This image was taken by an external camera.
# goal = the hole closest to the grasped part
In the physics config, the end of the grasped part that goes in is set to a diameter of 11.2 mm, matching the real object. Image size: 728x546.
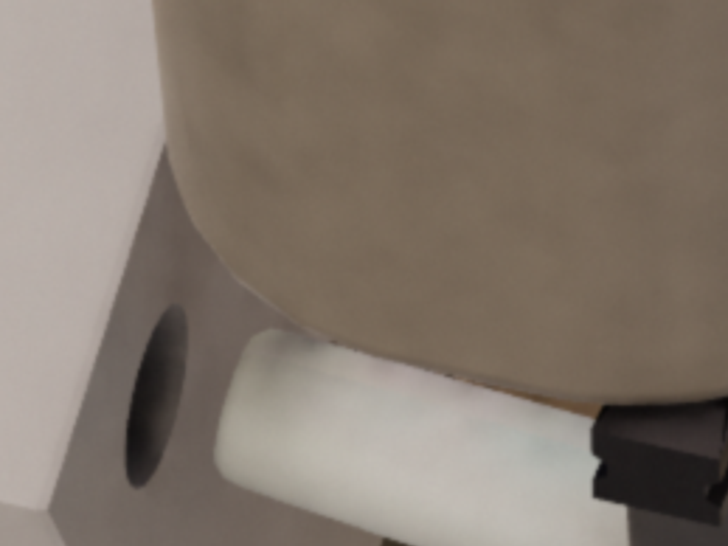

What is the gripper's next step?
Tilt the grasped part's tail end 4° toward the top of the picture and 5° to the near side, pivoting on its leading end. Shift the grasped part 0.001 m toward the bottom of the picture and 0.001 m to the far side. Then guide it straight in.

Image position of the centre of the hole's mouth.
(156, 396)

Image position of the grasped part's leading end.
(232, 399)

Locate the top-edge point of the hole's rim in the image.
(177, 302)

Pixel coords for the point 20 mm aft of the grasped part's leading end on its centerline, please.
(536, 493)

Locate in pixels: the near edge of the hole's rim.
(132, 390)

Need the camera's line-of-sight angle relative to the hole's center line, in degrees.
75°

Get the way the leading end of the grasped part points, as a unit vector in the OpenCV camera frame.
[-0.94, -0.29, 0.19]

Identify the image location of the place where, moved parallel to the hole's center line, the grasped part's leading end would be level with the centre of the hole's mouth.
(154, 381)
